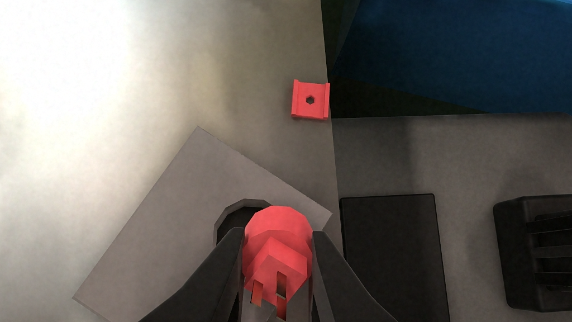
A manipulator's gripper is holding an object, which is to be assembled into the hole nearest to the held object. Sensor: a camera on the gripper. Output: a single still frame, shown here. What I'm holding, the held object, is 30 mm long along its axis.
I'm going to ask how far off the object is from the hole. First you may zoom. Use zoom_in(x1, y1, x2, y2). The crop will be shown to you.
zoom_in(140, 72, 390, 322)
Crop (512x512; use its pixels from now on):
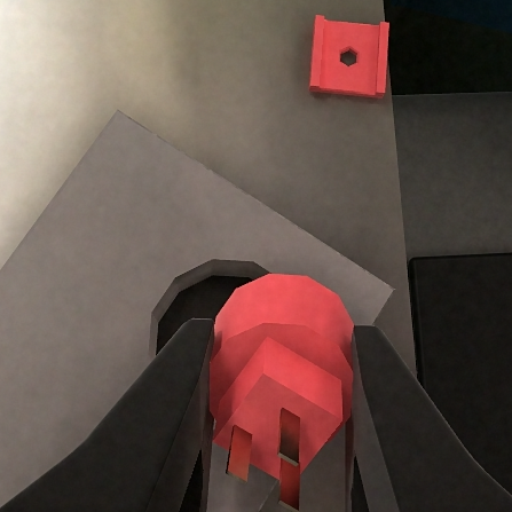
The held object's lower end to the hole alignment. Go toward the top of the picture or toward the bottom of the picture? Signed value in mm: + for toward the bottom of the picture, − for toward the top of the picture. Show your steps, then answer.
Leading end at (284, 333), hole at (228, 337)
Gap along the axis ≈ 13.6 mm
Pushed straight in, it lands at (277, 340)
Its miss has a component of 3.1 px toward the bottom of the picture
Scale that way ≈ 7.35 px/mm
Offset = 3.1 / 7.35 = 0.4 mm
So: -0.4
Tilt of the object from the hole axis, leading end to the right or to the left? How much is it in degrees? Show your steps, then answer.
Leading end at (284, 333)
20 mm back along its center line: (277, 423)
If it were straight, that would be at (298, 320)
The difference has a component of 17.8 px to the left
At about 9.49 px/mm, that's 17.8 / 9.49 = 1.9 mm
Its back end leans asin(1.9 / 20) = 5° that way, so its leading end points to the right
So: 5° right
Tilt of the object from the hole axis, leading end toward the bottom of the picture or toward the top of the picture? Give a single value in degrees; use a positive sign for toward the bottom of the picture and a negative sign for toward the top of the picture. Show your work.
Leading end at (284, 333)
20 mm back along its center line: (277, 423)
If it were straight, that would be at (298, 320)
The difference has a component of 102.0 px toward the bottom of the picture
At about 9.69 px/mm, that's 102.0 / 9.69 = 10.5 mm
Its back end leans asin(10.5 / 20) = 32° that way, so its leading end points toward the top of the picture
So: -32
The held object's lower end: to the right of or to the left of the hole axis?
right
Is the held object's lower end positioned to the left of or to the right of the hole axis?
right
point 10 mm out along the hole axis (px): (229, 332)
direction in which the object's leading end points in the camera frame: [0.02, -0.33, 0.95]
